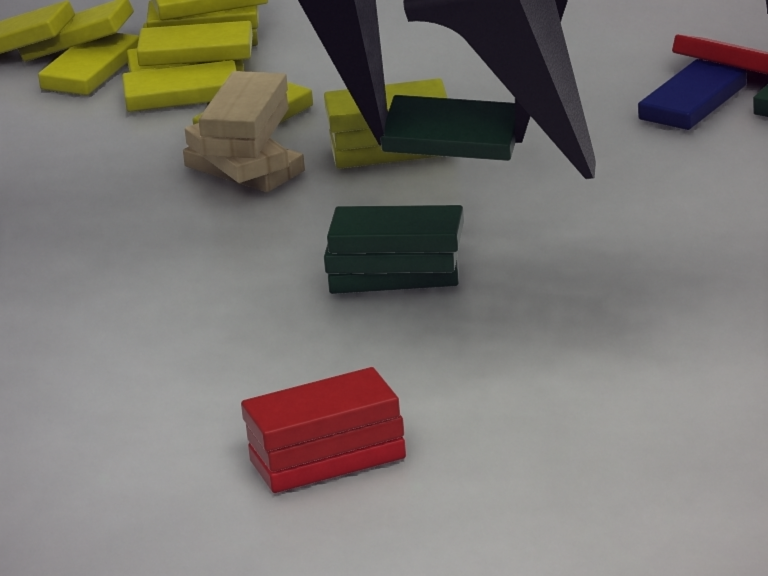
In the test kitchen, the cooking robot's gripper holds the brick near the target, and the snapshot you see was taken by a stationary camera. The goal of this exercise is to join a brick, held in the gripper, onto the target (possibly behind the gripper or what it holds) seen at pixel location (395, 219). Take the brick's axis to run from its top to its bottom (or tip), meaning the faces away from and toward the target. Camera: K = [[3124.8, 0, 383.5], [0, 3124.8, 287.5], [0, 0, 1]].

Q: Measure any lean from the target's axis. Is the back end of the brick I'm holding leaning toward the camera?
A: Yes.
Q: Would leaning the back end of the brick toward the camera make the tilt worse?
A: Yes
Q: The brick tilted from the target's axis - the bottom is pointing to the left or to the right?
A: Right
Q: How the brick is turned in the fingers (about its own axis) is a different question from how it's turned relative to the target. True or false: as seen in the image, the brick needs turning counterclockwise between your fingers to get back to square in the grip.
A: True
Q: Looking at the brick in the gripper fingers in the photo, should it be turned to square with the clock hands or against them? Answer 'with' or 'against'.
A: against
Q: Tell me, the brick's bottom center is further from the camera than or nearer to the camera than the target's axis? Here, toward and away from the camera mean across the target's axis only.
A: Further
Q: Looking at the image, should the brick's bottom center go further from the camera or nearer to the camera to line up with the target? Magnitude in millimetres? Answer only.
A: 4.2 mm nearer
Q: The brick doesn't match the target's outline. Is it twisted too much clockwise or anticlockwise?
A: clockwise
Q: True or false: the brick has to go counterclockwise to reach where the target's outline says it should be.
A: True.
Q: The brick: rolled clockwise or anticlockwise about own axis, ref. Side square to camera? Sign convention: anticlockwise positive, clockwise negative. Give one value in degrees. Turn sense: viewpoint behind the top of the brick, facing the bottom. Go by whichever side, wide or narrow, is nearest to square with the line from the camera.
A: -16
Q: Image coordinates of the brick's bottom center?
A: (452,135)
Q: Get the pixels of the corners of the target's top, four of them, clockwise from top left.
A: (334,204), (463,203), (457,234), (325,235)
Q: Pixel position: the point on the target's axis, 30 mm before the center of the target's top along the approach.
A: (388,135)
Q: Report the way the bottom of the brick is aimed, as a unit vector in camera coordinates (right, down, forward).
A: [0.10, 0.71, 0.69]
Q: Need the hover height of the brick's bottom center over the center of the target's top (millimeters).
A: 26.3
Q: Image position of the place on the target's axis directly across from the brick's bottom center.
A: (389,146)
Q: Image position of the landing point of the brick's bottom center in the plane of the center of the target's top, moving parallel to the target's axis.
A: (457,208)
